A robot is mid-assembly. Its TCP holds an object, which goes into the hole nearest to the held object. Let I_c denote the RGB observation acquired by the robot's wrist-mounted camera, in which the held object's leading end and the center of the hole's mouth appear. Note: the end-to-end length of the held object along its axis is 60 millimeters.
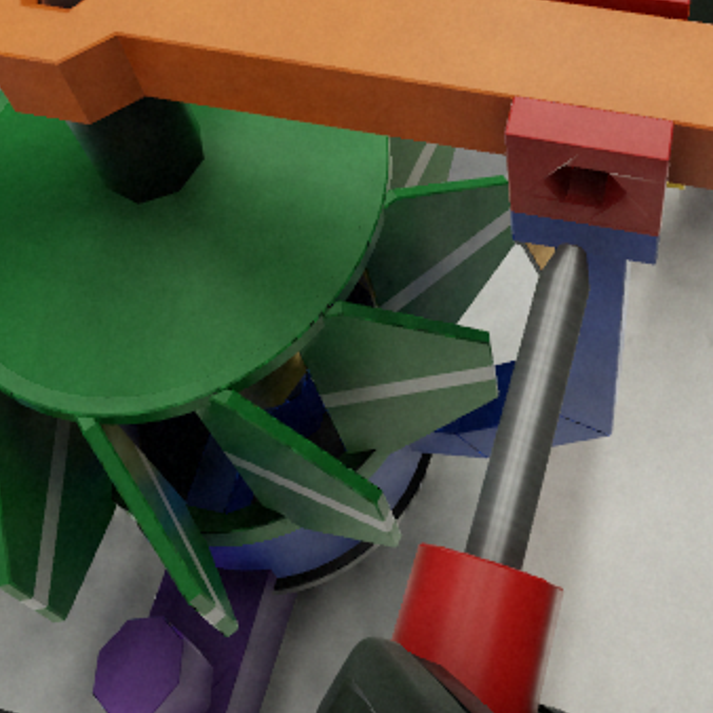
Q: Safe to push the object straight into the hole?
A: Not yet. Swing the object's rear end 4 degrees right and 9 degrees closer to the camera, pivoting on its leading end. Shift the object 7.8 mm closer to the camera. Then push it straight in.
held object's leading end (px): (573, 247)
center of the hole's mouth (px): (584, 187)
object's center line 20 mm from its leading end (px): (525, 435)
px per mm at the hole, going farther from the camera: 4.2
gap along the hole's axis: 3.7 mm
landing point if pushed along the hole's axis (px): (578, 217)
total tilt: 10 degrees
